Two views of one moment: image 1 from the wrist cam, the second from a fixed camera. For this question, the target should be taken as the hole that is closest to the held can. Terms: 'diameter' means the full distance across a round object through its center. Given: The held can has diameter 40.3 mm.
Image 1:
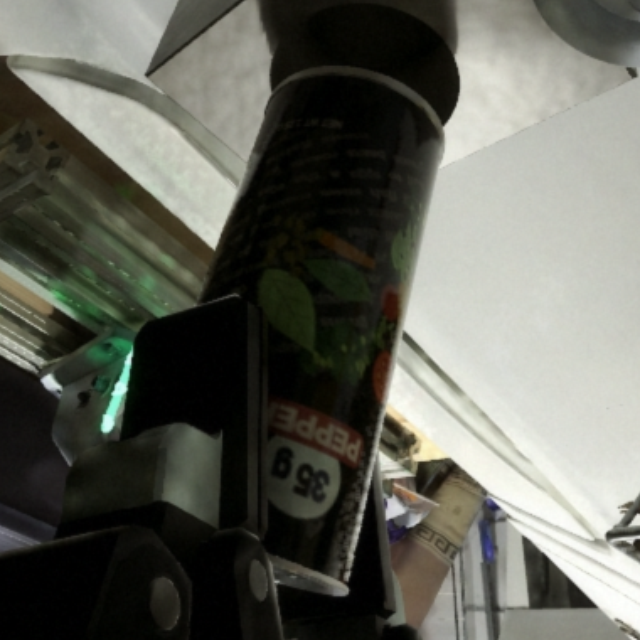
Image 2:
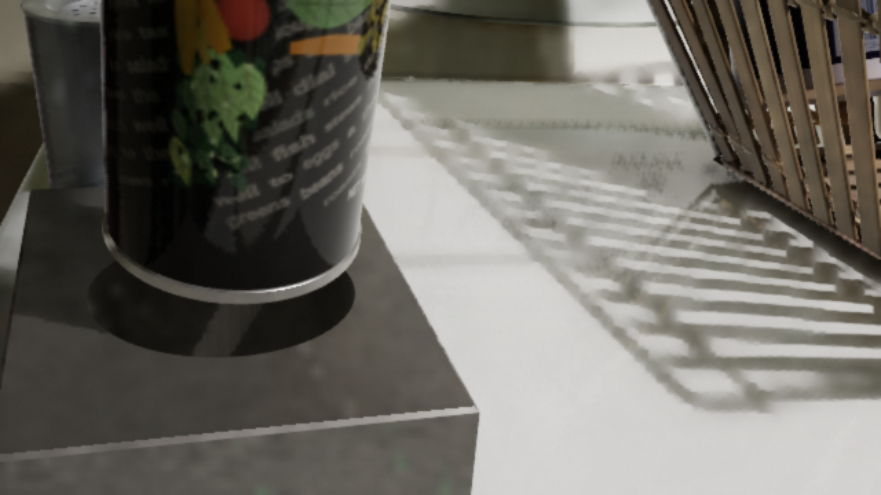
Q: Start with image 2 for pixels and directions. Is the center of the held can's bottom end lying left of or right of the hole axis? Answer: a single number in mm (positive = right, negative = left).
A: 1.7

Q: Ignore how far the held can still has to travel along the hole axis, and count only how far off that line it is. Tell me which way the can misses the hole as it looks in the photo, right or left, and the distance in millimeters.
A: Right, 1.7 millimeters

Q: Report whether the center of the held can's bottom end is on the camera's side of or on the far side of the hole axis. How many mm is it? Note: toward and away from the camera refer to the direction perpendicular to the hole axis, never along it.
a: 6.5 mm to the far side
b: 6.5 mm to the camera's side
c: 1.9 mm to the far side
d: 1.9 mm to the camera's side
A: d

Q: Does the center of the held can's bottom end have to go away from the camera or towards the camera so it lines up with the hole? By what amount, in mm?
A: away, 1.9 mm

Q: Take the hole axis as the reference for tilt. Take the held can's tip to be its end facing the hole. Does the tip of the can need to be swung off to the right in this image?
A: Yes.

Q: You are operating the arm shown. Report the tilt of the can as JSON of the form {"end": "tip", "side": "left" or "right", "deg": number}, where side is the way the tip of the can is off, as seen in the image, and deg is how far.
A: {"end": "tip", "side": "left", "deg": 3}

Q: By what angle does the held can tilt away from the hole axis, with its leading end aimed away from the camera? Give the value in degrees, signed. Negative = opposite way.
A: 10
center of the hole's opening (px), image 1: [362, 88]
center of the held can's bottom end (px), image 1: [354, 131]
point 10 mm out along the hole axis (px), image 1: [357, 117]
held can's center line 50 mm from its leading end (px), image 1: [295, 333]
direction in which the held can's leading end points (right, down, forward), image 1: [0.27, -0.85, 0.45]
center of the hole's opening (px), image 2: [224, 289]
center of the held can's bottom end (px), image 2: [234, 228]
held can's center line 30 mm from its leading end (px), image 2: [244, 55]
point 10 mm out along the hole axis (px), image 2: [223, 234]
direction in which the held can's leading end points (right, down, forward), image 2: [-0.16, 0.82, 0.55]
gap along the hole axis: 12.0 mm
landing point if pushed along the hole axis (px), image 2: [235, 294]
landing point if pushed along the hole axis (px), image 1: [360, 96]
